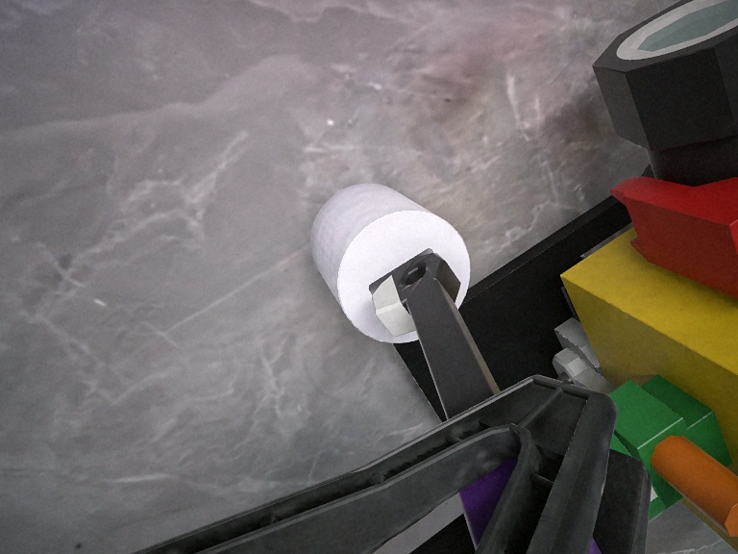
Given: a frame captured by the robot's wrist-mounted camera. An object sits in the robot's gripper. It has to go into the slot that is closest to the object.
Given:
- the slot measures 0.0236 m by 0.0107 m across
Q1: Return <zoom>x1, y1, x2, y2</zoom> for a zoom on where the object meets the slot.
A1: <zoom>270, 130, 640, 500</zoom>
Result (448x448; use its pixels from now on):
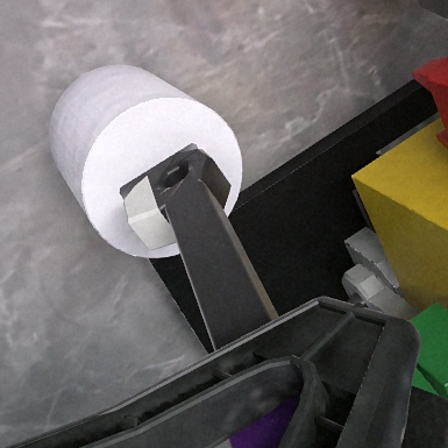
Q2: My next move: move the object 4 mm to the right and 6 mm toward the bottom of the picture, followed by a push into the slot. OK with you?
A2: Not yet. Swing the object's rear end 9.2 degrees to the right and 5.4 degrees toward the top of the picture, pivoting on its leading end. Twist it 7.1 degrees clockwise, as seen from its rear end. Then make that move, and push it straight in.
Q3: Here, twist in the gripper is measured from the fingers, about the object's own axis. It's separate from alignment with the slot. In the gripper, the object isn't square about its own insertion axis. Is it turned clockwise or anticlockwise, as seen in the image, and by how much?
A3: anticlockwise, 5.5°
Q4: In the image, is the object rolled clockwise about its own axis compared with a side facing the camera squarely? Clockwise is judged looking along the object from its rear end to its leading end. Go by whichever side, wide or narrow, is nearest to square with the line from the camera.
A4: No
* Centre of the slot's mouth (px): (165, 181)
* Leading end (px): (171, 179)
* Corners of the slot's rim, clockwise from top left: (117, 189), (194, 141), (211, 173), (136, 221)
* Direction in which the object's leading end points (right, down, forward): [-0.10, -0.41, 0.91]
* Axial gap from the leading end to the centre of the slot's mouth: 17 mm
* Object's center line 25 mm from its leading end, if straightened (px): (211, 218)
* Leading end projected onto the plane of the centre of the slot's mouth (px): (149, 159)
